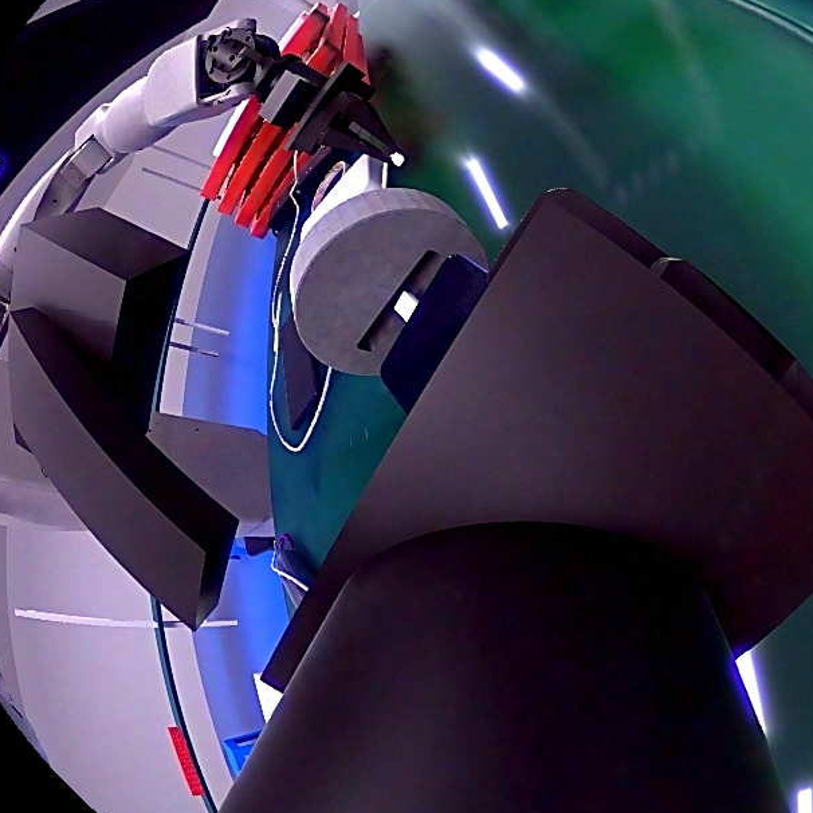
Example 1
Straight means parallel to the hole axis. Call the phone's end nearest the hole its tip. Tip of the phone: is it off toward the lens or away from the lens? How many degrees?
Away from the lens, 3°
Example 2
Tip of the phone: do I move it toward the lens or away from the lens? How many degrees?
Toward the lens, 3°
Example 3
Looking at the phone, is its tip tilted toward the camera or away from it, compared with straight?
away
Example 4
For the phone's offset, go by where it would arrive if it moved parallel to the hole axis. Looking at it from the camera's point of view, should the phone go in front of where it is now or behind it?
behind
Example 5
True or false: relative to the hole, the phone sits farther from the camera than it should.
False
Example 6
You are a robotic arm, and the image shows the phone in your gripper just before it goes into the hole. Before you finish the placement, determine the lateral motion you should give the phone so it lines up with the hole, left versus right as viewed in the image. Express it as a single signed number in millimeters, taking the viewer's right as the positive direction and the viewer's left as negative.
-3 mm
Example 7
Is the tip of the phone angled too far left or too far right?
Too far left
